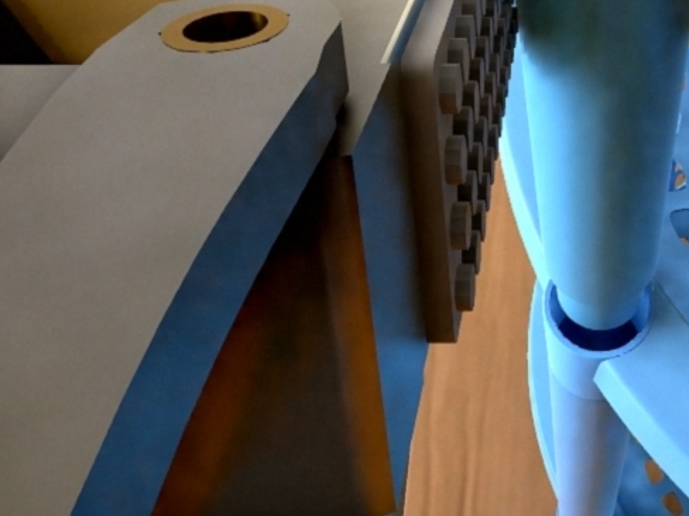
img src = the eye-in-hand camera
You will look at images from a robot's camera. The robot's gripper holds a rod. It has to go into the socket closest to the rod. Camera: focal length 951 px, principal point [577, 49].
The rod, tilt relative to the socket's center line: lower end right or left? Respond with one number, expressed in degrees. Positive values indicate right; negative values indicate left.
+1.0
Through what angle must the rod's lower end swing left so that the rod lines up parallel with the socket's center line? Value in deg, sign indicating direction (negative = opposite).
+1.0
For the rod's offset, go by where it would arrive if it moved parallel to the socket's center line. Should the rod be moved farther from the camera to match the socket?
No
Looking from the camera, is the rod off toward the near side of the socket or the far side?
Far side
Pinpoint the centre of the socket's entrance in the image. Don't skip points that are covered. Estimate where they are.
[599, 302]
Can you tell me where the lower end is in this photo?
[600, 288]
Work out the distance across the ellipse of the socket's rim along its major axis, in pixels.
98 px
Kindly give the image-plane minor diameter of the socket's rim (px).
94 px
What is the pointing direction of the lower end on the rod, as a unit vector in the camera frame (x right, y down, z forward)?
[0.01, 0.58, 0.81]
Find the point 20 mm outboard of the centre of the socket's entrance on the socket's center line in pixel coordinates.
[602, 262]
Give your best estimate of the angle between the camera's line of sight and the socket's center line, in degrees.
20.7°
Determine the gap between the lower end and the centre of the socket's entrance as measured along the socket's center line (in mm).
1.4 mm
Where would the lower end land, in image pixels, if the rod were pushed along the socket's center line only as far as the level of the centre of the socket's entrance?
[600, 291]
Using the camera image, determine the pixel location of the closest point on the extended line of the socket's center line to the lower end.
[600, 299]
